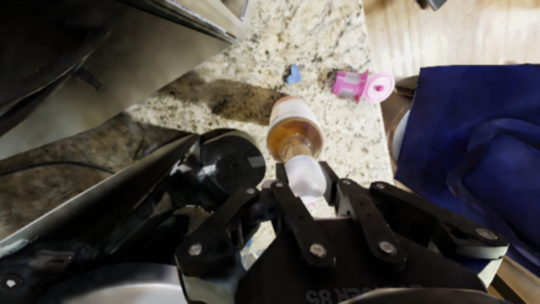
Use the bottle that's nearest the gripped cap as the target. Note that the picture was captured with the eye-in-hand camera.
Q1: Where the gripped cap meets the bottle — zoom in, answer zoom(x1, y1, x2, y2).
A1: zoom(250, 120, 350, 220)
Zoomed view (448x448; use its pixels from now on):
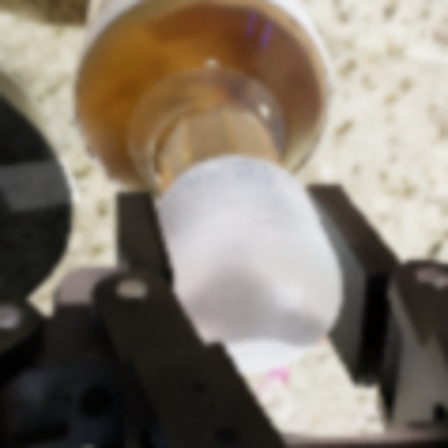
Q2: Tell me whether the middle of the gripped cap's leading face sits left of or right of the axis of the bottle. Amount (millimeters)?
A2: 0.2 mm right
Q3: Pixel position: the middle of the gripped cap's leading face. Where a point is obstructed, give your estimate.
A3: (232, 230)
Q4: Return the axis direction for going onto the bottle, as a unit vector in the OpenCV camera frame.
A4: [0.05, -0.42, 0.91]
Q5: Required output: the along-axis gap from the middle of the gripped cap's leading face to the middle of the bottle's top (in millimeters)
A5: 7.4
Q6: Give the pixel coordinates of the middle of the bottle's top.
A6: (228, 210)
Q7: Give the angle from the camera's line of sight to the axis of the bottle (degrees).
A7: 29
